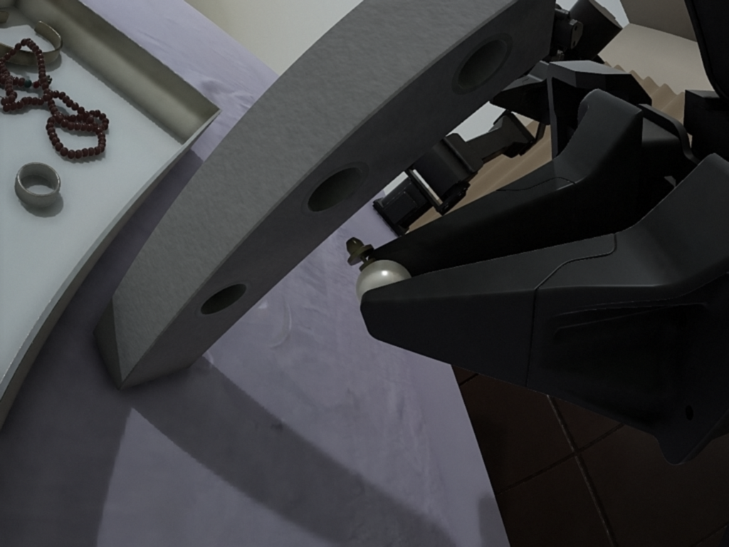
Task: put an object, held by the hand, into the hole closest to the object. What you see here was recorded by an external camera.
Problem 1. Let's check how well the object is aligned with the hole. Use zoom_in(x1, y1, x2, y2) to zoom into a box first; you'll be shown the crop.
zoom_in(240, 120, 440, 320)
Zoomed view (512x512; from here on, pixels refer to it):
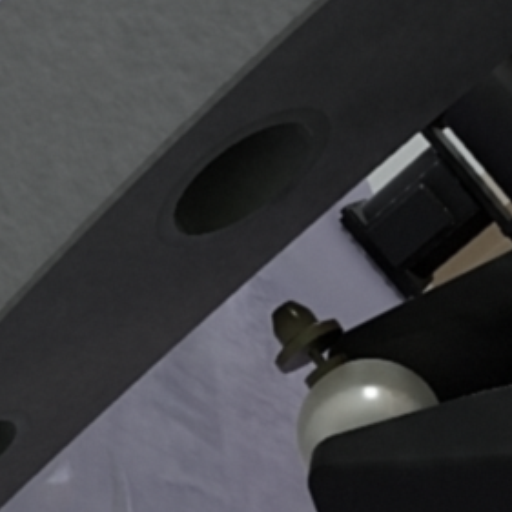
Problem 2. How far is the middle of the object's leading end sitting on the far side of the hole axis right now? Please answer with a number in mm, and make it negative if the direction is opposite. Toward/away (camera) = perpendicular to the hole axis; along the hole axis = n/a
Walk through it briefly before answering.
Leading end at [281, 306], hole at [244, 180]
Gap along the axis ≈ 11.0 mm
Pushed straight in, it lands at [215, 215]
Its miss has a component of 10.4 px to the far side
Scale that way ≈ 4.3 px/mm
Offset = 10.4 / 4.3 = 2.4 mm
=> 2.4
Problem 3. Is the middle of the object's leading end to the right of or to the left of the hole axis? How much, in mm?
4.1 mm left
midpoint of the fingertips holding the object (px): [329, 462]
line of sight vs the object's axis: 73 degrees
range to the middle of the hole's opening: 8.6 cm
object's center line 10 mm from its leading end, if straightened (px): [345, 396]
